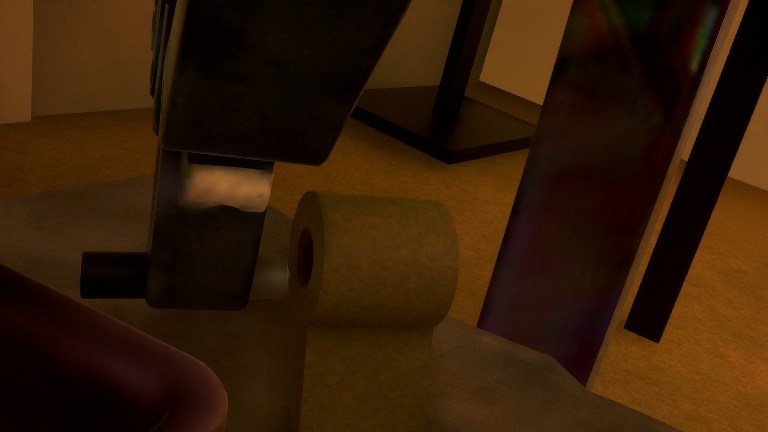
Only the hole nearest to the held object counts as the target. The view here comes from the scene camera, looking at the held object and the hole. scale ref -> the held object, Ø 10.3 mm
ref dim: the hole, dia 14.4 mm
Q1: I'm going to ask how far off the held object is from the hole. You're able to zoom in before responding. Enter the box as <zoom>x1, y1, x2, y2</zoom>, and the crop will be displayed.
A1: <zoom>190, 190, 350, 350</zoom>
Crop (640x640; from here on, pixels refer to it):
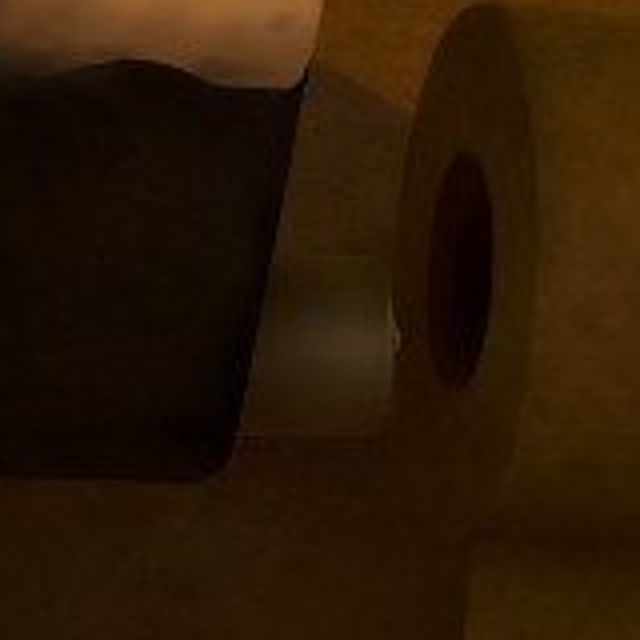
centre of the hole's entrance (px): (458, 271)
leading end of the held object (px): (391, 345)
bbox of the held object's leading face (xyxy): [371, 256, 413, 434]
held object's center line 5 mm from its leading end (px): (306, 344)
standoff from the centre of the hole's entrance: 3.8 mm
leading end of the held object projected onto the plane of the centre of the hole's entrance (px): (455, 347)
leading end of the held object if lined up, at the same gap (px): (395, 269)
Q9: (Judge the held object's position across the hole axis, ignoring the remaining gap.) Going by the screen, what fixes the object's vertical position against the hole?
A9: Bring it higher
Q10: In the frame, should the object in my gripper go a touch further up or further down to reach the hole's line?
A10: up
